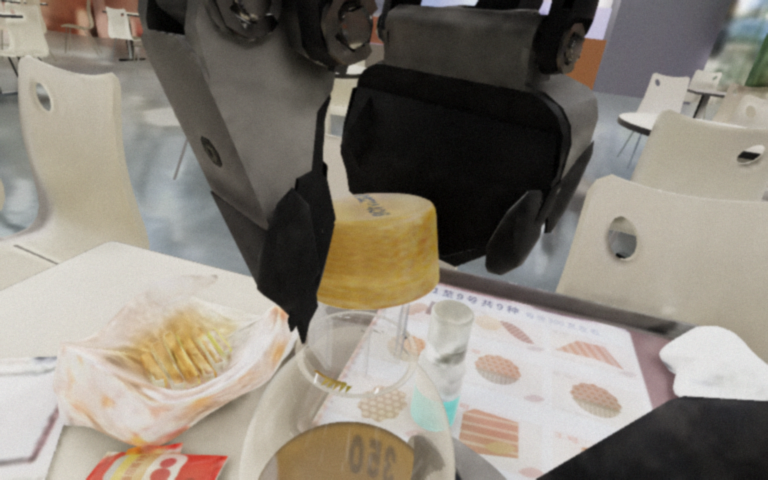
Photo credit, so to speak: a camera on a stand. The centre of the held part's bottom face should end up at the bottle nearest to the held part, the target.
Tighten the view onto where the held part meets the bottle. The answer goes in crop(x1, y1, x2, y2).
crop(230, 150, 460, 380)
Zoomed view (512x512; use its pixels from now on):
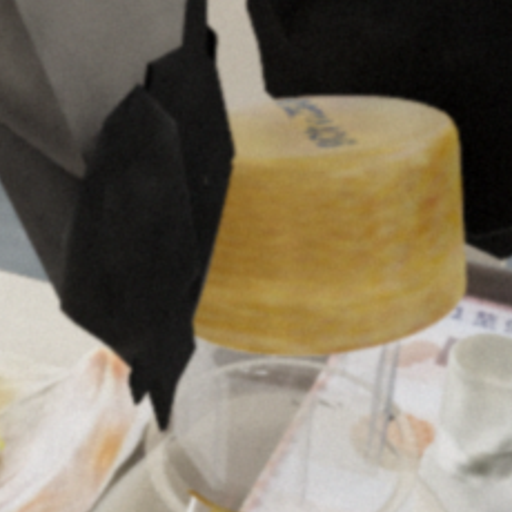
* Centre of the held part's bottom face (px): (318, 291)
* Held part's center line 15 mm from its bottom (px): (308, 145)
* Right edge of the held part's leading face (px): (465, 283)
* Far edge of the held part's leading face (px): (325, 242)
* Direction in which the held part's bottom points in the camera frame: [0.06, 0.95, 0.30]
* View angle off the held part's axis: 68°
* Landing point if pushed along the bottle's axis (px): (313, 340)
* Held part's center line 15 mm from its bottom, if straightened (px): (332, 155)
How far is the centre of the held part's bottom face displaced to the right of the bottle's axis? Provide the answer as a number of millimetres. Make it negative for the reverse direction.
2.3
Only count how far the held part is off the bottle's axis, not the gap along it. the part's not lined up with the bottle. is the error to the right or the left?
to the right
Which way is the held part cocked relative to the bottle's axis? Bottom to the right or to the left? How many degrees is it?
Right, 9°
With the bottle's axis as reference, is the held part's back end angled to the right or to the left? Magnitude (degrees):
Left, 9°
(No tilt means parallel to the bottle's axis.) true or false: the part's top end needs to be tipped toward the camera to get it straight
true
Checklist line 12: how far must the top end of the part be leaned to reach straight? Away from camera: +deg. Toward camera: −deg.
-10°
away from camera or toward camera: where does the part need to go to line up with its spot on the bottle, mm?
away from camera, 2.0 mm
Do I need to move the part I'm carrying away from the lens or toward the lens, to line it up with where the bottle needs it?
I need to move it away from the lens.
